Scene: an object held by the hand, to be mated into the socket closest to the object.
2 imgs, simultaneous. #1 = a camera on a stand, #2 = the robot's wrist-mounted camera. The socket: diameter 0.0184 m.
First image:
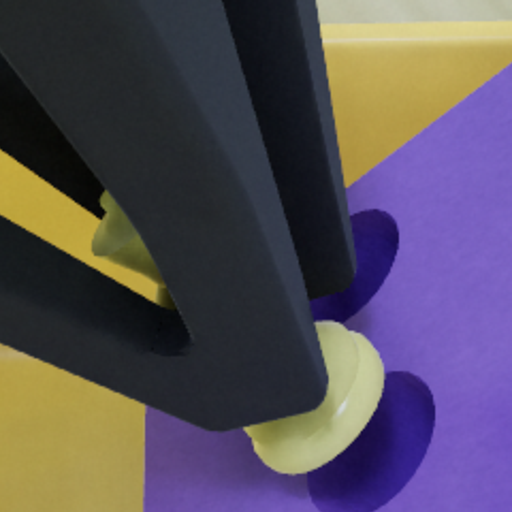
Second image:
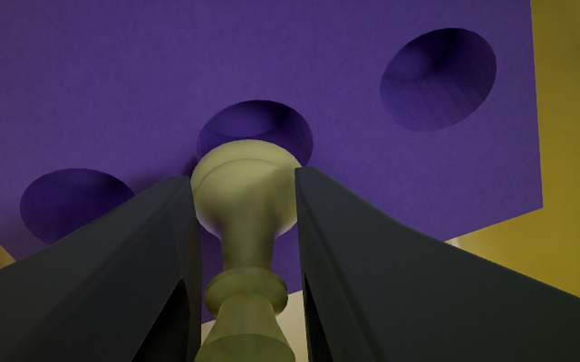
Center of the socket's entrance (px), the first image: (369, 443)
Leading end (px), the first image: (324, 409)
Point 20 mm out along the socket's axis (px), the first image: (244, 354)
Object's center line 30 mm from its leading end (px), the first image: (136, 237)
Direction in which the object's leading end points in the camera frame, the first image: [0.65, 0.61, 0.45]
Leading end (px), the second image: (249, 183)
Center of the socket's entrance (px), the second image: (255, 149)
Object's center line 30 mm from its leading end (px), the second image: (250, 352)
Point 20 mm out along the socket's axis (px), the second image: (274, 240)
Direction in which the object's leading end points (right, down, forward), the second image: [-0.06, -0.64, 0.76]
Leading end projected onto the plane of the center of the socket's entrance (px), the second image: (244, 159)
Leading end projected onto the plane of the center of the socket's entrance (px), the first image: (358, 434)
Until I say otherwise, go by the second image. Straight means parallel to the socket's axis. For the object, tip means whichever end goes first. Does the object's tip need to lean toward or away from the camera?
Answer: It needs to lean toward the camera.
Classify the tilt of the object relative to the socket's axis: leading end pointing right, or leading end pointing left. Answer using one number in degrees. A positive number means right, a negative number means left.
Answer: 6.2
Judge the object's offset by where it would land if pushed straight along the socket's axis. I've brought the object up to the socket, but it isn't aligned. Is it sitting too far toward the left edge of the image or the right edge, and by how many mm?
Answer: The left edge, 2.0 mm
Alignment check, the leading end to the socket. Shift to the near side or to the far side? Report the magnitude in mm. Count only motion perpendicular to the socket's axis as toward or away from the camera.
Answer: Near side, 1.6 mm
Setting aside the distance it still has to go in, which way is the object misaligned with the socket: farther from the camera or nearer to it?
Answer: Farther
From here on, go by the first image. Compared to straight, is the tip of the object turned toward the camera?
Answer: Yes
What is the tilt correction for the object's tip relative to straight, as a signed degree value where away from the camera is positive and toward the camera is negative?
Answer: +3.3°
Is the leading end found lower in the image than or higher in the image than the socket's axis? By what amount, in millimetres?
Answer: Higher, 0.2 mm
